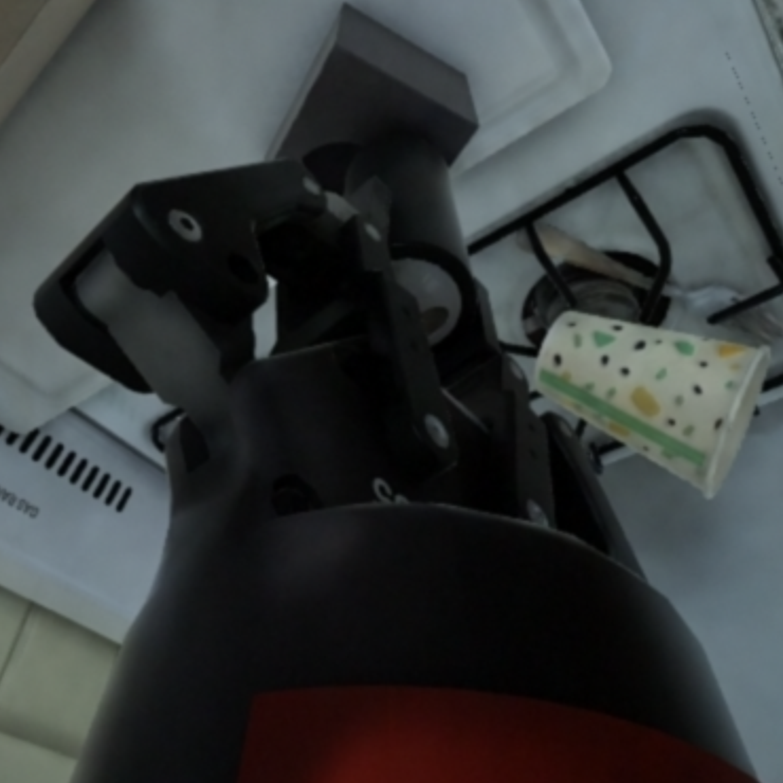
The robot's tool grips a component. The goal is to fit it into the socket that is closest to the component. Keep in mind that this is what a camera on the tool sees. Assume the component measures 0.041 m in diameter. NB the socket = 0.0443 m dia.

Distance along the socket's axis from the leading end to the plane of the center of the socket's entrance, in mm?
7 mm

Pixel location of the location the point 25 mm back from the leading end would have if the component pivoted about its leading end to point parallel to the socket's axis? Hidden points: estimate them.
(398, 219)

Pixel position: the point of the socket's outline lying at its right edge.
(398, 195)

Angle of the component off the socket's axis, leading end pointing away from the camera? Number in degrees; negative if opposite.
8

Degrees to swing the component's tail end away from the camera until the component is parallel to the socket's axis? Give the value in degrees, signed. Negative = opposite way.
8

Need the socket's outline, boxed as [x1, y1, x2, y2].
[289, 142, 398, 238]

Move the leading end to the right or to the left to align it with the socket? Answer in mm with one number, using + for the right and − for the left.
-21

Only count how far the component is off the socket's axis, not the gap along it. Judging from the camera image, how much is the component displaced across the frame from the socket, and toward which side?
21 mm toward the right

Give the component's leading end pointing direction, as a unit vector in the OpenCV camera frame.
[0.03, -0.48, 0.88]

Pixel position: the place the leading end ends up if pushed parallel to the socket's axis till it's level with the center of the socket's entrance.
(397, 176)

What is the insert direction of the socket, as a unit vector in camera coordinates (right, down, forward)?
[0.03, -0.60, 0.80]

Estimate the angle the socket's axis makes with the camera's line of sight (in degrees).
30 degrees

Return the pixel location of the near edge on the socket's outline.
(344, 142)

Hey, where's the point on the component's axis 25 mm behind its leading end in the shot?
(398, 210)

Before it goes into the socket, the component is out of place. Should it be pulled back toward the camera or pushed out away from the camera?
Pushed out

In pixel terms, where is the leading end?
(397, 185)
